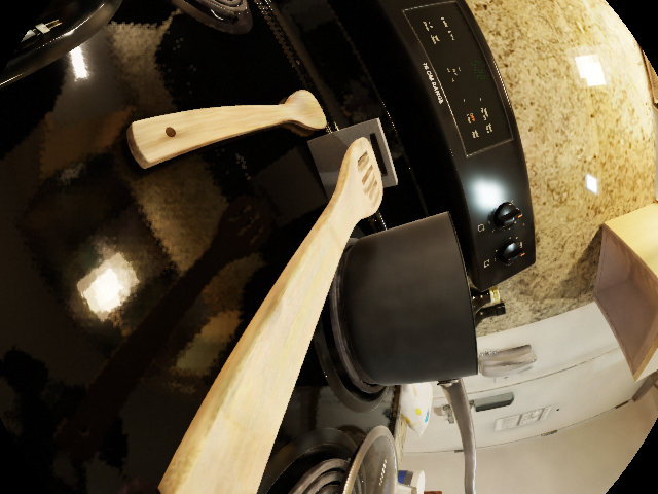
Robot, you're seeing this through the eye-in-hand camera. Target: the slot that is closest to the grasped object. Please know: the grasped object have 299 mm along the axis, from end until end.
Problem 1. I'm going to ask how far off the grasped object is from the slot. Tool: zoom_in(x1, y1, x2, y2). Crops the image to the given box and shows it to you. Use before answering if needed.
zoom_in(280, 130, 410, 260)
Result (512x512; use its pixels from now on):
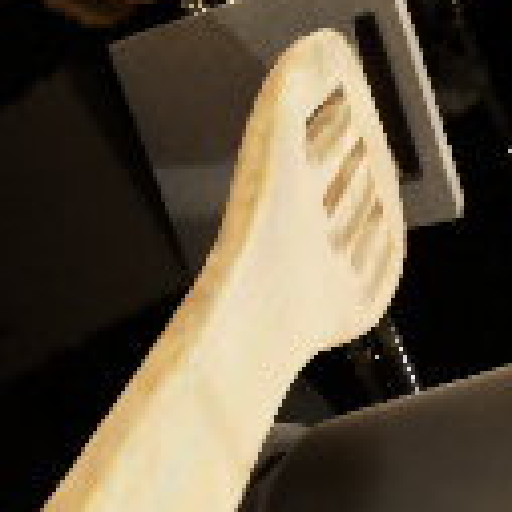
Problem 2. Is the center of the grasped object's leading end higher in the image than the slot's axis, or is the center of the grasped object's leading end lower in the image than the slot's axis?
Lower
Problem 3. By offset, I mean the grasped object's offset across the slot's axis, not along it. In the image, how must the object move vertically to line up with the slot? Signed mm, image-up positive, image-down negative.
+2.4 mm
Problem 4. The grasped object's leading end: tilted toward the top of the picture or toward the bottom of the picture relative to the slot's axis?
Up
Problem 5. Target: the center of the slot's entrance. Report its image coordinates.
x=382, y=100
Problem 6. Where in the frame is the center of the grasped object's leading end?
x=369, y=122
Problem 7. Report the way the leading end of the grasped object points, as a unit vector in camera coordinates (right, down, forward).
[0.28, -0.55, 0.78]
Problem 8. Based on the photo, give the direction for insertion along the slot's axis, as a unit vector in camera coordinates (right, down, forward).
[0.28, -0.49, 0.83]
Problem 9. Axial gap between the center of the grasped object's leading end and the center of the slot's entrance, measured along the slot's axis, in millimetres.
Unclear when looking along the axis: about 0 to 24 mm. A look from the side would settle it.
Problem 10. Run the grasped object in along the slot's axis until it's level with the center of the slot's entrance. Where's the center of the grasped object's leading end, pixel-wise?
x=378, y=108
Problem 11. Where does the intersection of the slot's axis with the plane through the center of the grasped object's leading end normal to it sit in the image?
x=374, y=113
